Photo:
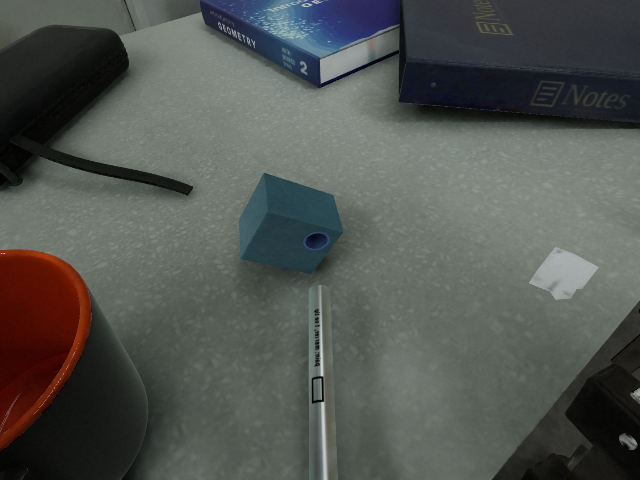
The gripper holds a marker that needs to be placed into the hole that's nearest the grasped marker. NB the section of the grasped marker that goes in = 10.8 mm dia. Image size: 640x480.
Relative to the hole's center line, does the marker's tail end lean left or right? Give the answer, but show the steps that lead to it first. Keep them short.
Leading end at [319, 289]
50 mm back along its center line: [321, 386]
If it were straight, that would be at [337, 384]
The difference has a component of 16.2 px left
At about 2.35 px/mm, that's 16.2 / 2.35 = 6.9 mm
Its tail end leans asin(6.9 / 50) = 8° that way, so its leading end points right
Answer: left
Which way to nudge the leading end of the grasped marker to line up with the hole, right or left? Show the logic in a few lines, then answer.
Leading end at [319, 289], hole at [316, 241]
Gap along the axis ≈ 33.0 mm
Pushed straight in, it lands at [310, 241]
Its miss has a component of 6.5 px left
Scale that way ≈ 1.78 px/mm
Offset = 6.5 / 1.78 = 3.7 mm
Answer: right
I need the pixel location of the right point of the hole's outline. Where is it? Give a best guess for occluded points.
[327, 238]
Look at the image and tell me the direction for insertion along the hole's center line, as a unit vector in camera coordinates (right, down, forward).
[-0.16, -0.73, 0.67]
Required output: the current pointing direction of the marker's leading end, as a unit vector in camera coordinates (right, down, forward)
[-0.02, -0.75, 0.67]
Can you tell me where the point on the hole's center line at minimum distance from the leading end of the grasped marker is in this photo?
[326, 288]
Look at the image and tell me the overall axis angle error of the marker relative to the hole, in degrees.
8°
